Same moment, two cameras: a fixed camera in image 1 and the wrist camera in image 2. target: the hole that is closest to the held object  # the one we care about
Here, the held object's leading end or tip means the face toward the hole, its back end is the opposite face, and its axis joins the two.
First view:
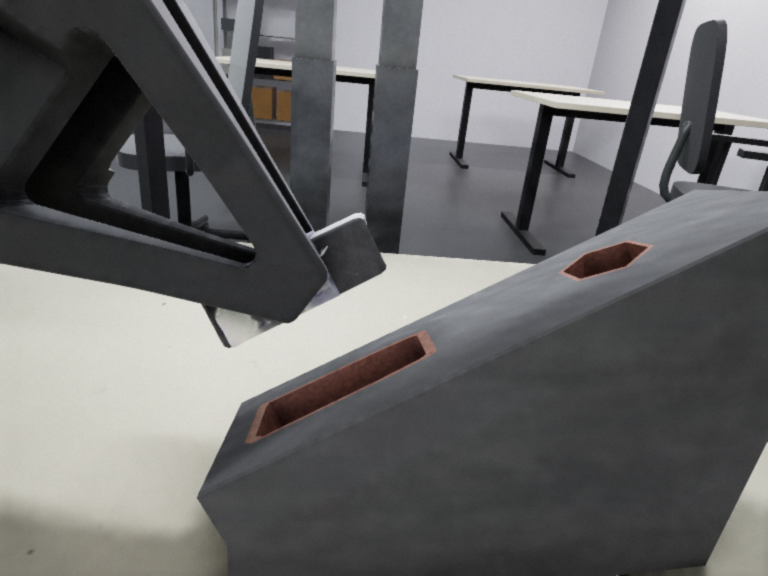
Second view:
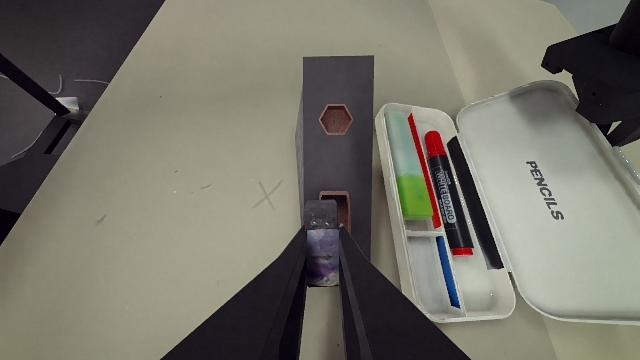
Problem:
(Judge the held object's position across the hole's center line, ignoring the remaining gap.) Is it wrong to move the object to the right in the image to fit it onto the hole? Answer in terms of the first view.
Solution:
Yes
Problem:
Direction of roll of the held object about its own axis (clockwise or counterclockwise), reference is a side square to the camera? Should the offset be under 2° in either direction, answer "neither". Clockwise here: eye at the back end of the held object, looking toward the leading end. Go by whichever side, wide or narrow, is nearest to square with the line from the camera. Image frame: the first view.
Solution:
Clockwise
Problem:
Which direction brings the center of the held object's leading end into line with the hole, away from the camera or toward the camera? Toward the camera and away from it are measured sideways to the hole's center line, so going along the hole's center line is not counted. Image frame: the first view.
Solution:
Toward
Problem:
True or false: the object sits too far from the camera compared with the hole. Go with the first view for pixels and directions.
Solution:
True
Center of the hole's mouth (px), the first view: [341, 383]
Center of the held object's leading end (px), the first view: [309, 303]
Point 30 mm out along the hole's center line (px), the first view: [281, 268]
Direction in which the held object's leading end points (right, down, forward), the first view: [0.42, 0.88, 0.21]
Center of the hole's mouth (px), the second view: [335, 227]
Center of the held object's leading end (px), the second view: [323, 236]
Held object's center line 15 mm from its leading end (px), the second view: [323, 247]
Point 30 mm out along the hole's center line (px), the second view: [337, 245]
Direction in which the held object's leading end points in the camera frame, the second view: [0.04, -0.07, 1.00]
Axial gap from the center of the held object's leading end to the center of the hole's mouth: 18.9 mm
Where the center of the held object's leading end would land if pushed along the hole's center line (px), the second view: [324, 226]
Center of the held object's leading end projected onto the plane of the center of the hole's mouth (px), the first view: [344, 371]
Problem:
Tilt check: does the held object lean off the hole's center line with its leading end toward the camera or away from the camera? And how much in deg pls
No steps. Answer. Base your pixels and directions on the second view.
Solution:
0°
